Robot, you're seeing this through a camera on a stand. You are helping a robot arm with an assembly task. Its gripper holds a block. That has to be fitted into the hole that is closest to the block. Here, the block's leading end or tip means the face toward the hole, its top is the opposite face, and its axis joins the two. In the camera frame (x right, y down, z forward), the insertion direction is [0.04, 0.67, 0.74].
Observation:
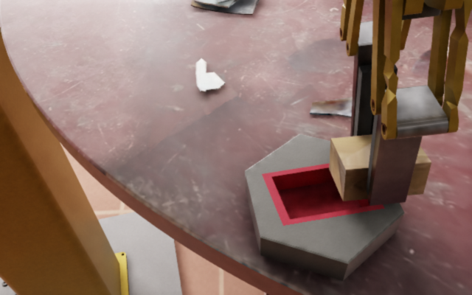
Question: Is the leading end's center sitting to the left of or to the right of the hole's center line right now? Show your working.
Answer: Leading end at (374, 181), hole at (320, 190)
Gap along the axis ≈ 6.5 mm
Pushed straight in, it lands at (372, 187)
Its miss has a component of 49.0 px to the right
Scale that way ≈ 1.55 px/mm
Offset = 49.0 / 1.55 = 31.6 mm
=> Right

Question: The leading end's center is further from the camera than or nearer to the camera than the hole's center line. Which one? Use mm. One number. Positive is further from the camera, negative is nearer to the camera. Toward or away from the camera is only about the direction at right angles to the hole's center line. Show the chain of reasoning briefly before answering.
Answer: Leading end at (374, 181), hole at (320, 190)
Gap along the axis ≈ 6.5 mm
Pushed straight in, it lands at (372, 187)
Its miss has a component of 15.6 px further from the camera
Scale that way ≈ 1.18 px/mm
Offset = 15.6 / 1.18 = 13.2 mm
=> 13.2

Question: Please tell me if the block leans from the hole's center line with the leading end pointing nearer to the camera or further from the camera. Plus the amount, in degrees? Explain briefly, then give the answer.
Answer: Leading end at (374, 181)
10 mm back along its center line: (375, 170)
If it were straight, that would be at (377, 171)
The difference has a component of 0.9 px further from the camera
At about 1.18 px/mm, that's 0.9 / 1.18 = 0.8 mm
Its top leans asin(0.8 / 10) = 5° that way, so its leading end points nearer to the camera
=> Nearer, 5°

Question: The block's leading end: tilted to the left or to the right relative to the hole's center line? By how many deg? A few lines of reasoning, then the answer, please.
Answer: Leading end at (374, 181)
10 mm back along its center line: (375, 170)
If it were straight, that would be at (377, 171)
The difference has a component of 1.6 px to the left
At about 1.63 px/mm, that's 1.6 / 1.63 = 1.0 mm
Its top leans asin(1.0 / 10) = 6° that way, so its leading end points to the right
=> Right, 6°

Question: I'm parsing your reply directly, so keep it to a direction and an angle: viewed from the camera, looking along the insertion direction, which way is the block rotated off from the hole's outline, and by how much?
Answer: clockwise 8°

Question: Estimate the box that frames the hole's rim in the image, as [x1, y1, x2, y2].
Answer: [271, 164, 373, 218]

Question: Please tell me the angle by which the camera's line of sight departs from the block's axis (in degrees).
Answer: 44°

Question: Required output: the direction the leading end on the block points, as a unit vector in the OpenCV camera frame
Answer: [0.10, 0.74, 0.66]

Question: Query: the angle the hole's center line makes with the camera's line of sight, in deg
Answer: 37°
